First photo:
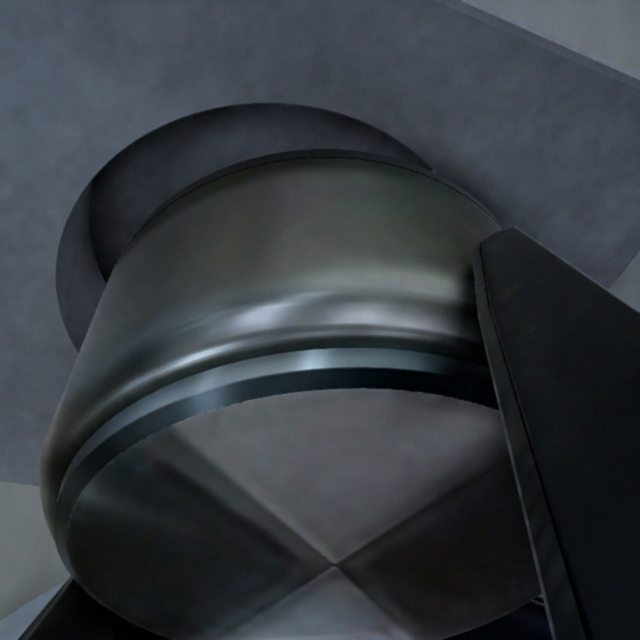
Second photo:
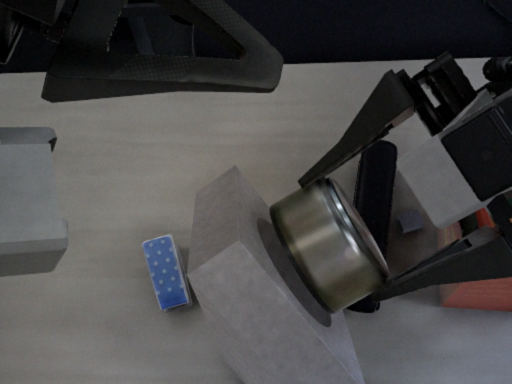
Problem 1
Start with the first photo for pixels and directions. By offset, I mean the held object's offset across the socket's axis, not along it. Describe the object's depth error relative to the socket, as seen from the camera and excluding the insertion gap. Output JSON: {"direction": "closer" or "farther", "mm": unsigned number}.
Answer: {"direction": "farther", "mm": 3.4}
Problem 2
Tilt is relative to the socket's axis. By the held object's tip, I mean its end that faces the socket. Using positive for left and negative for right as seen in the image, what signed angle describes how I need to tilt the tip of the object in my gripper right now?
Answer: 2°
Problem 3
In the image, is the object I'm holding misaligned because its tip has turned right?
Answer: Yes
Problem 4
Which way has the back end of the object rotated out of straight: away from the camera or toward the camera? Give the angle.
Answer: Away from the camera, 3°
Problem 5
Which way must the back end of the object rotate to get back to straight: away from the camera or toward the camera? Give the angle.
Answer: Toward the camera, 3°
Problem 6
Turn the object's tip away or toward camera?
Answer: away
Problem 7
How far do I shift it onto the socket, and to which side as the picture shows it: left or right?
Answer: 7.3 mm to the left
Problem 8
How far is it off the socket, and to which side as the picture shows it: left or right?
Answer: 7.3 mm to the right
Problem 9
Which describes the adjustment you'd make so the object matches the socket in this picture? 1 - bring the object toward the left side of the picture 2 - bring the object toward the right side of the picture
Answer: 1
